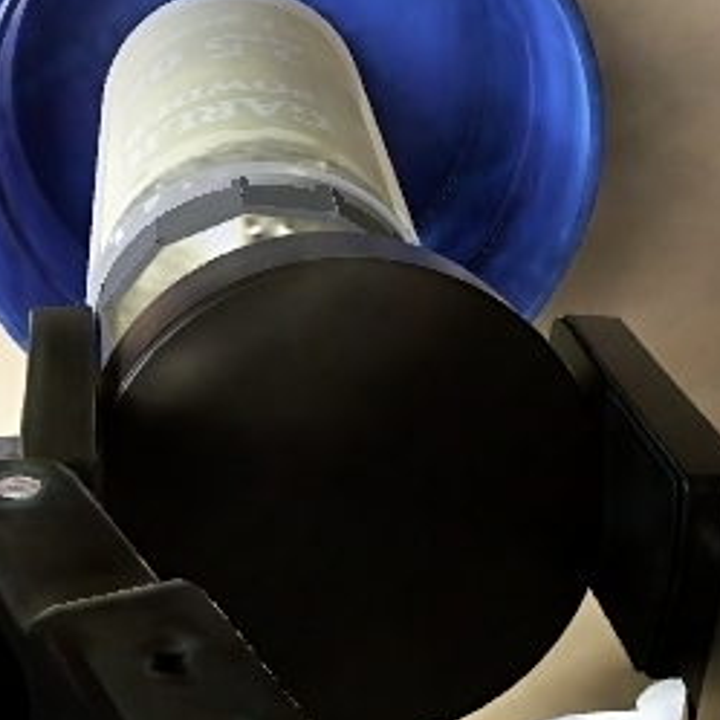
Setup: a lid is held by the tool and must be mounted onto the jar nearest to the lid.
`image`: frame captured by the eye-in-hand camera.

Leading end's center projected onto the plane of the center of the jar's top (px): [289, 306]
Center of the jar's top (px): [266, 365]
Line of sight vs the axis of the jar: 28 degrees

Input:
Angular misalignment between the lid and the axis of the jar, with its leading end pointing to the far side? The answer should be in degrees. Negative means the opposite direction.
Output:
11

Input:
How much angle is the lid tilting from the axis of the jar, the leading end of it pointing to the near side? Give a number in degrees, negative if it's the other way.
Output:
-11
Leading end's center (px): [324, 466]

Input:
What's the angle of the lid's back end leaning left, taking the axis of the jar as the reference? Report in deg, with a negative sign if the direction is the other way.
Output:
-6

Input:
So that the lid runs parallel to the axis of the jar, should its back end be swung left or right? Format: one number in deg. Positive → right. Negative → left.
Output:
-6
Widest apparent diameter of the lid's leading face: 490 px
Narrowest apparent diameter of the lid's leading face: 453 px

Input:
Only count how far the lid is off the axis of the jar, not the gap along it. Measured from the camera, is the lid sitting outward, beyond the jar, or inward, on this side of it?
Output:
Inward

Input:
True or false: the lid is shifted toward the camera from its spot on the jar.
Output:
True
